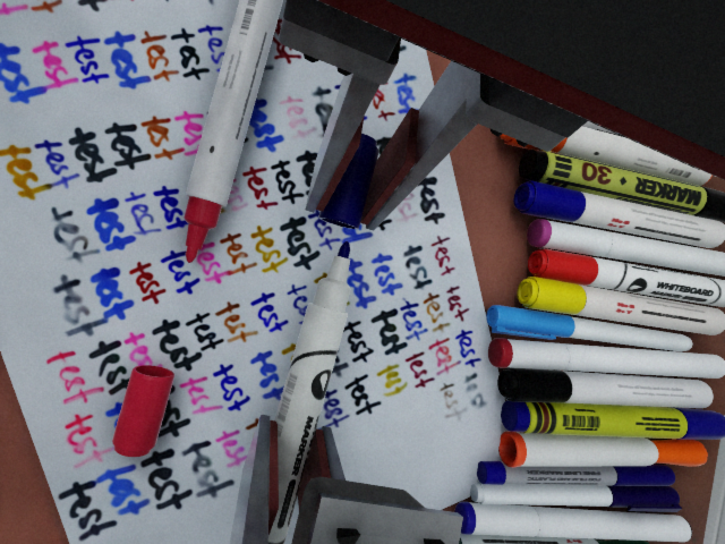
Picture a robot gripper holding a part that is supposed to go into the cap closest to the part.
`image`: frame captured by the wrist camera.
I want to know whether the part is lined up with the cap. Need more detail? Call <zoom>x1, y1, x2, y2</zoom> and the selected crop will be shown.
<zoom>290, 190, 410, 310</zoom>
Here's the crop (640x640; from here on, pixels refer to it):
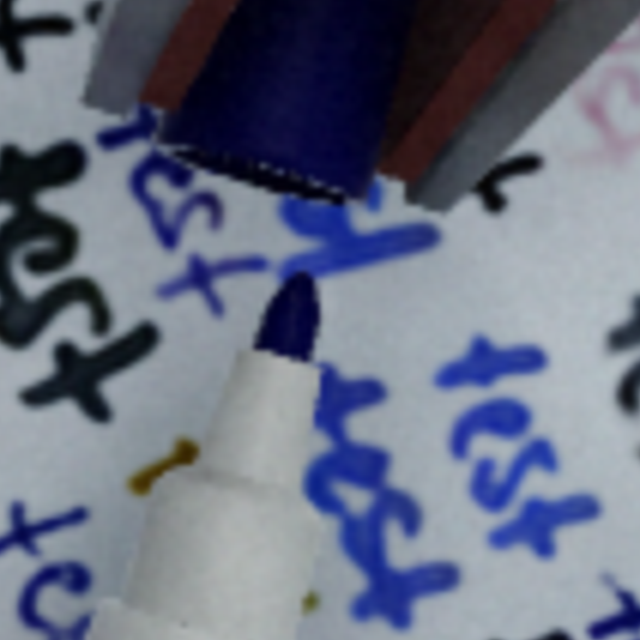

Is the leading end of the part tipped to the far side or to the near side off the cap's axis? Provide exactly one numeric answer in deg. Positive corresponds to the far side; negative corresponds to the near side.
2

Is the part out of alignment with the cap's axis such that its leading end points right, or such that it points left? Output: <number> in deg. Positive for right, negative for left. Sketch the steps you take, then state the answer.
Leading end at (306,269)
20 mm back along its center line: (230,535)
If it were straight, that would be at (233,535)
The difference has a component of 3.2 px left
At about 13.85 px/mm, that's 3.2 / 13.85 = 0.2 mm
Its rear end leans asin(0.2 / 20) = 1° that way, so its leading end points right
Answer: 1

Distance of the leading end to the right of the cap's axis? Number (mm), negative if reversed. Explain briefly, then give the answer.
Leading end at (306,269), cap at (258,176)
Gap along the axis ≈ 5.8 mm
Pushed straight in, it lands at (326,192)
Its miss has a component of 69.7 px right
Scale that way ≈ 13.73 px/mm
Offset = 69.7 / 13.73 = 5.1 mm
Answer: 5.1

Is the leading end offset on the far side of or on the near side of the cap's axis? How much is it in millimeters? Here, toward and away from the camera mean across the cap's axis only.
Hard to tell from this view: probably between 5.0 mm to the near side and 12.0 mm to the far side. A closer look or another angle would help.

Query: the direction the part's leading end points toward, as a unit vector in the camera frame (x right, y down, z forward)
[0.27, -0.96, 0.05]

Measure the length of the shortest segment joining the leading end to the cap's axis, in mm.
5.4
